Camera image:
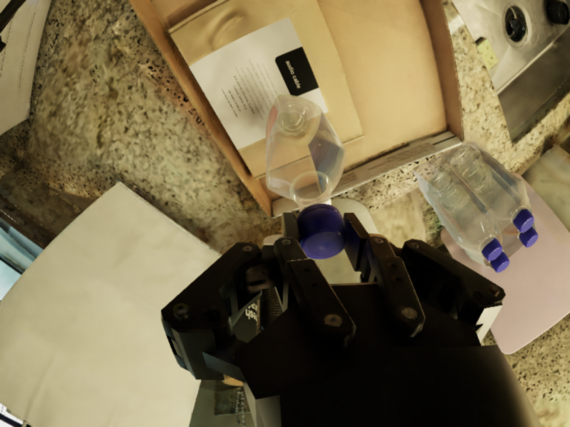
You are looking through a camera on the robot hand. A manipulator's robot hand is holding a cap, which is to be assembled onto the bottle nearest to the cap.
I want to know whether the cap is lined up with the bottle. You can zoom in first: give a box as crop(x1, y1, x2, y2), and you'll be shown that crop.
crop(260, 180, 360, 280)
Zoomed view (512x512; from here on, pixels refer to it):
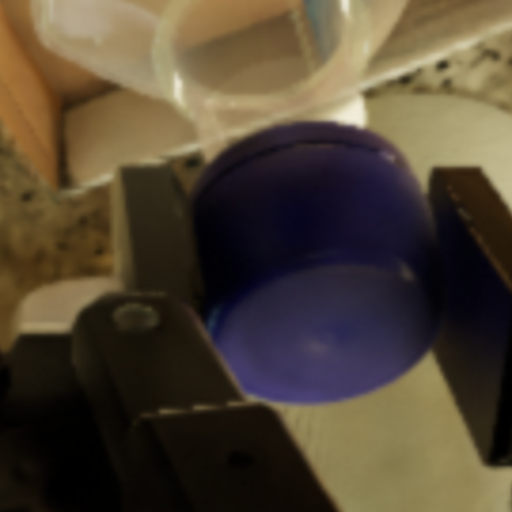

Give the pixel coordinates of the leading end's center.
[301, 204]

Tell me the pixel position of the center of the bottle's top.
[282, 128]

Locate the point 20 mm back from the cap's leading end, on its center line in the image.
[324, 327]

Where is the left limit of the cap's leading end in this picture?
[186, 228]

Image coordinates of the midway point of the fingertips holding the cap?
[300, 228]

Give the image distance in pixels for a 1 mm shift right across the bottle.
7.4

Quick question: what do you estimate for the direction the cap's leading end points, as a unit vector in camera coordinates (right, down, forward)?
[-0.05, -0.69, 0.72]

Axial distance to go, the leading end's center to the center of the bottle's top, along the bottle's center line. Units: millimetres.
15.4 mm

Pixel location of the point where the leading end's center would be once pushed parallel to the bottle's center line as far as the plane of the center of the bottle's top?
[283, 129]

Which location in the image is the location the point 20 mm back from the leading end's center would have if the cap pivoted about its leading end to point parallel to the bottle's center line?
[328, 318]

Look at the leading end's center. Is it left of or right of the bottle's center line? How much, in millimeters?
Right, 0.1 mm

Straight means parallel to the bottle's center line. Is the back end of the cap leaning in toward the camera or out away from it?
away

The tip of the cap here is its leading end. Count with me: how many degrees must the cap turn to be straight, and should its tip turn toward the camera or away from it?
4 degrees, away from the camera.

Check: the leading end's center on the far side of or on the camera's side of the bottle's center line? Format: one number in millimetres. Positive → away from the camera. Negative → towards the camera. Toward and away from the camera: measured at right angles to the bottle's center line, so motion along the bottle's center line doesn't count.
0.1

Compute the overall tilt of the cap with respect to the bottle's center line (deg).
5°
